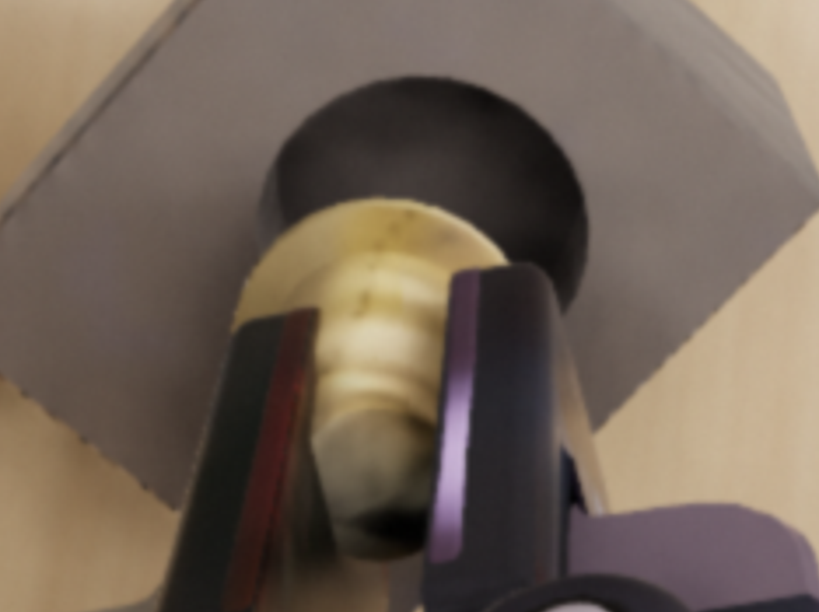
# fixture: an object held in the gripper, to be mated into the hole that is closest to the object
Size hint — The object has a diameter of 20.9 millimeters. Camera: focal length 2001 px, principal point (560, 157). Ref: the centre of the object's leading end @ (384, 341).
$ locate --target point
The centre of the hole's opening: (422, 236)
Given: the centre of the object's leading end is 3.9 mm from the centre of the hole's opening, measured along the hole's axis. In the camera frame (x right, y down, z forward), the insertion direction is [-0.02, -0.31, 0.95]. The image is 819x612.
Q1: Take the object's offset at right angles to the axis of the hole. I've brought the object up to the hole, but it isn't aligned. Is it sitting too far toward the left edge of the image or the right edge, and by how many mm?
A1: The left edge, 1.6 mm

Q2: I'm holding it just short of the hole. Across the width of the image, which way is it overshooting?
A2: To the left.

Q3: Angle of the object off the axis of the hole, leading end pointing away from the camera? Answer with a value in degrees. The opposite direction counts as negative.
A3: 1

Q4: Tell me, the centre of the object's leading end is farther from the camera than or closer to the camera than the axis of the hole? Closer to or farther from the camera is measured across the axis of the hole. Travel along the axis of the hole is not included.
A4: Farther
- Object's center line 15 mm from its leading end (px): (369, 430)
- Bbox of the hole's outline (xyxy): [256, 77, 587, 386]
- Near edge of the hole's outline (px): (446, 77)
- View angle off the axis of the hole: 20 degrees
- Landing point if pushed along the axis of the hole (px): (388, 319)
